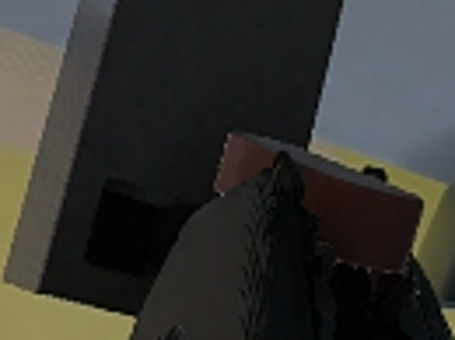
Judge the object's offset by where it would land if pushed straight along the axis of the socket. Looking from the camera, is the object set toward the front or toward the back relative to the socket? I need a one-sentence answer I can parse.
It is set toward the back.
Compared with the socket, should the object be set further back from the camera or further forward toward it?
Further forward
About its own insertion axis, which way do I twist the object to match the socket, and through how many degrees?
Clockwise, through 4.4 degrees.
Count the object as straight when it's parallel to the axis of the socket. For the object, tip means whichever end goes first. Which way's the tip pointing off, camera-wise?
Away from the camera.
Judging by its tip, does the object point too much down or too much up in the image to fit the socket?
up
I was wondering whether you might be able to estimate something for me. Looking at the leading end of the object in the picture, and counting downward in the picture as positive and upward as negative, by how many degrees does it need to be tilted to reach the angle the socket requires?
+12.7°
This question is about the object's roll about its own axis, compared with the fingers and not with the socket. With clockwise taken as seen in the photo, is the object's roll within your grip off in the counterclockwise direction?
Yes
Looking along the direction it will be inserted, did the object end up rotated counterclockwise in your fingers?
Yes
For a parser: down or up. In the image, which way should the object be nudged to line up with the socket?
down
